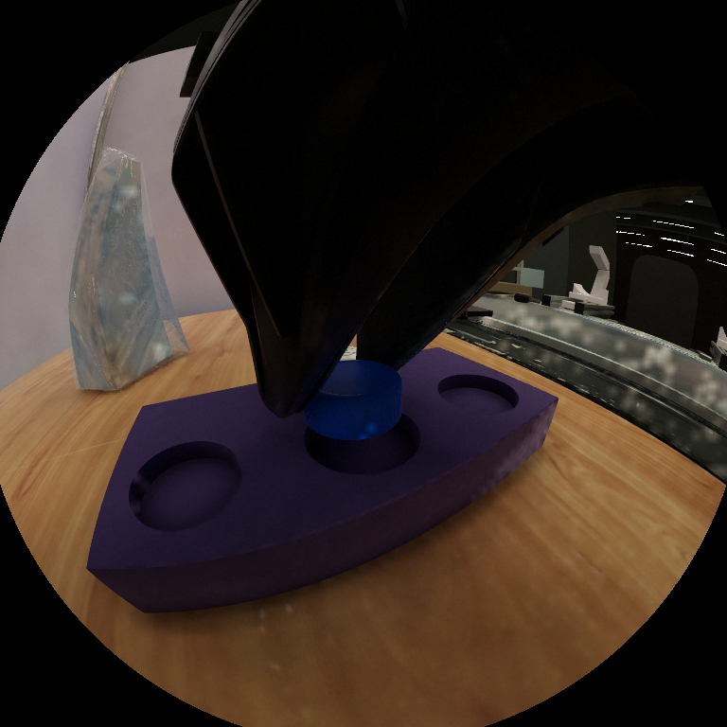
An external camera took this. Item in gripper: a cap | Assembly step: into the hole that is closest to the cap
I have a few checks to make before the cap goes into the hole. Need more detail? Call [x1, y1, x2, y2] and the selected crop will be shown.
[230, 340, 470, 580]
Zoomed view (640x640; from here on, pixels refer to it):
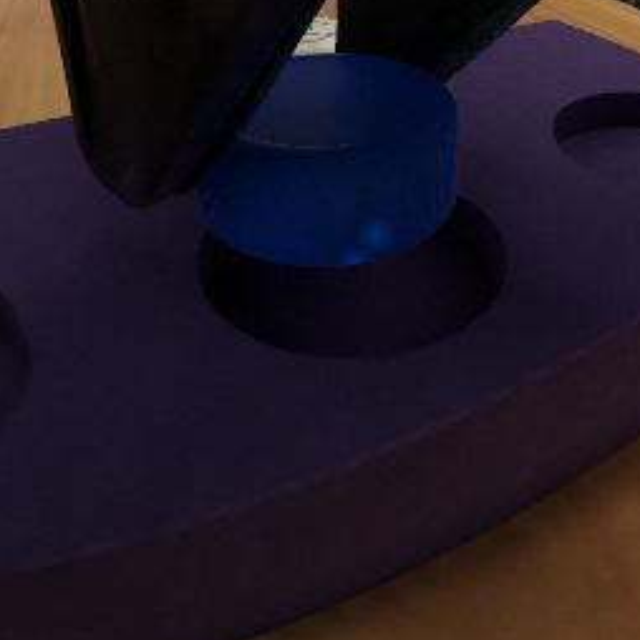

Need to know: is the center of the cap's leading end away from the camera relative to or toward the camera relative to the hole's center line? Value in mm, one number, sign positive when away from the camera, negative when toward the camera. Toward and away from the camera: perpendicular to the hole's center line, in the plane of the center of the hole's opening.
4.0

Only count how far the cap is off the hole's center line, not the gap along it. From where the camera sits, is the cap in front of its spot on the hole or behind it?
behind
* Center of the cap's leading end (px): (326, 188)
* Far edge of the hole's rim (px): (347, 172)
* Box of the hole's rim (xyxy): [196, 172, 507, 358]
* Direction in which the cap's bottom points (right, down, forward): [0.02, 0.93, 0.36]
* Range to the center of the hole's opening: 8.3 cm
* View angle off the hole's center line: 54°
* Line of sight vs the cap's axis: 59°
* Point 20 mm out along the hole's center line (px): (349, 92)
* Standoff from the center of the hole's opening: 5.9 mm
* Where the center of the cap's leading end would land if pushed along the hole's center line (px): (327, 230)
